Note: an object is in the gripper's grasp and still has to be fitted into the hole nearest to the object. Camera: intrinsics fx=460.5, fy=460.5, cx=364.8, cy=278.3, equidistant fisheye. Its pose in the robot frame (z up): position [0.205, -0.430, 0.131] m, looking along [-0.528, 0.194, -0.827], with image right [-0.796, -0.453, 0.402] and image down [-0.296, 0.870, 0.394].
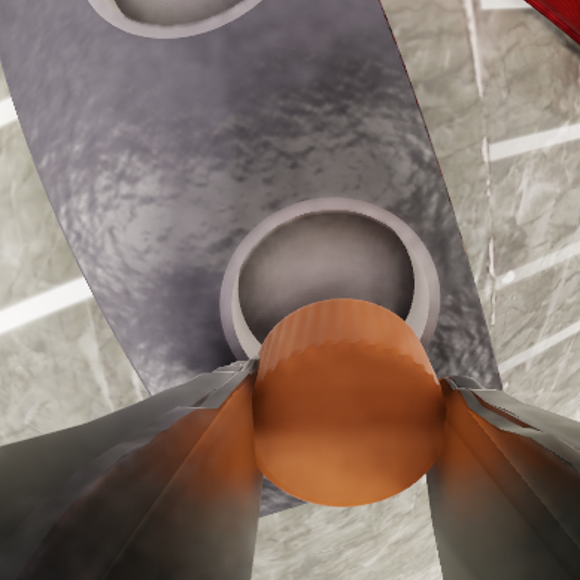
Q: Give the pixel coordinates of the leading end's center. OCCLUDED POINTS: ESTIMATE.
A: (341, 381)

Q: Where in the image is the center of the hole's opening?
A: (332, 309)

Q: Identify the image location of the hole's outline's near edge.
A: (310, 212)

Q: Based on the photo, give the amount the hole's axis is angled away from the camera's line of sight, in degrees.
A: 21°

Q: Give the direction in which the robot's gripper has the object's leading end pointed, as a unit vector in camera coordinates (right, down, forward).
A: [-0.10, -0.29, 0.95]

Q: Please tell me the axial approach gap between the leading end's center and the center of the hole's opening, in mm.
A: 2.0 mm

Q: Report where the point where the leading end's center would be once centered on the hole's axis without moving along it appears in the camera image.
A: (333, 314)

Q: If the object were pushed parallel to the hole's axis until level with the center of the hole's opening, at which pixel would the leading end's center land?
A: (340, 375)

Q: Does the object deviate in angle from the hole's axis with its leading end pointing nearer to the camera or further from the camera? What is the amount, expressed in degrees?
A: further, 1°

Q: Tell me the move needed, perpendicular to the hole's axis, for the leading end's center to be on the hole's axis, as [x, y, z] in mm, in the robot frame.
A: [6.0, -9.8, -1.8]

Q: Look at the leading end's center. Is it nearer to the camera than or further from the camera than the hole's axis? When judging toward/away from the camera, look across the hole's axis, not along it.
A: further

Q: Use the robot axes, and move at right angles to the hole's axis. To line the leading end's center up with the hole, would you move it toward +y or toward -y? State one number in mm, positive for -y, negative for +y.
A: 9.8

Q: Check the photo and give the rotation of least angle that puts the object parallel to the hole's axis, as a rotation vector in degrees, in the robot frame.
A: [1, -3, 0]
